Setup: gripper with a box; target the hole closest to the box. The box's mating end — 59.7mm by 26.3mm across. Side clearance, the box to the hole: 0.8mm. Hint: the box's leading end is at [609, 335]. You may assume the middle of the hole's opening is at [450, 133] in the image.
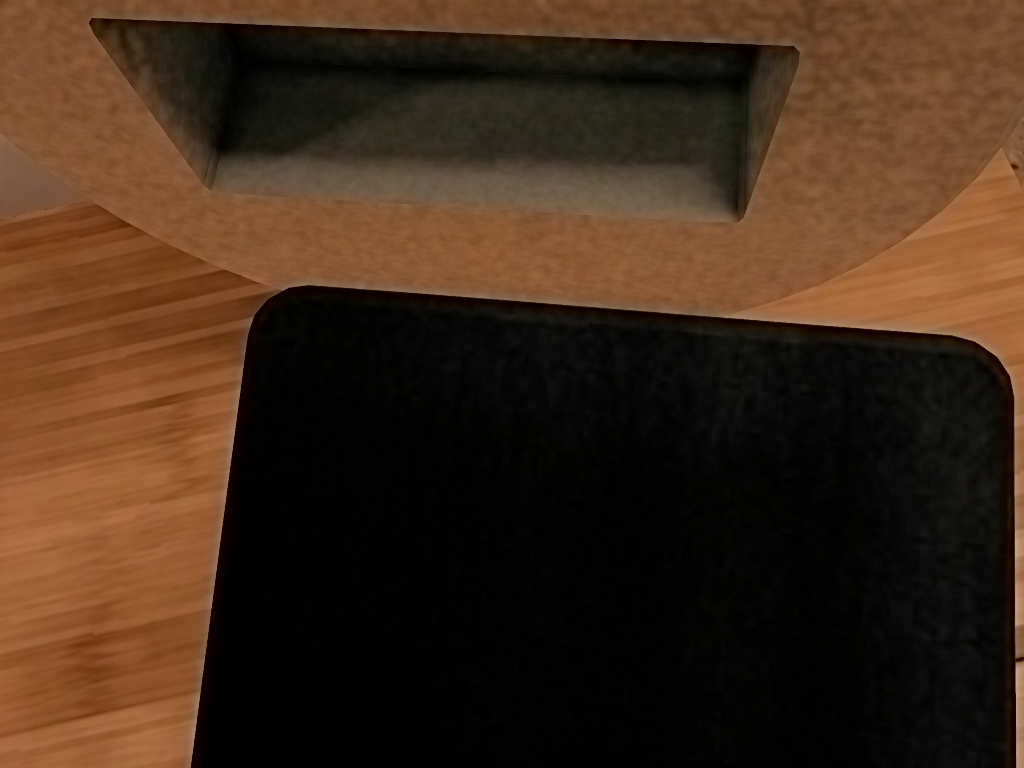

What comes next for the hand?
Swing the box's back end 10 deg closer to the camera, pivoting on its leading end. Move the box 17.3 mm left and 1.1 mm closer to the camera. Then guide it straight in.
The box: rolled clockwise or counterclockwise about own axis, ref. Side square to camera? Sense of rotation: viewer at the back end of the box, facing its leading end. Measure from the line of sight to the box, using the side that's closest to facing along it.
clockwise
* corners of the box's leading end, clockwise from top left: [263, 276], [995, 323], [875, 381], [345, 343]
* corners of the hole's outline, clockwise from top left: [81, 17], [805, 46], [741, 224], [208, 192]
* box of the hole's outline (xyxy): [81, 17, 805, 224]
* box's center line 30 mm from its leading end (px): [587, 671]
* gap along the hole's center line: 19.1 mm
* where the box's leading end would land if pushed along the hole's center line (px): [623, 159]
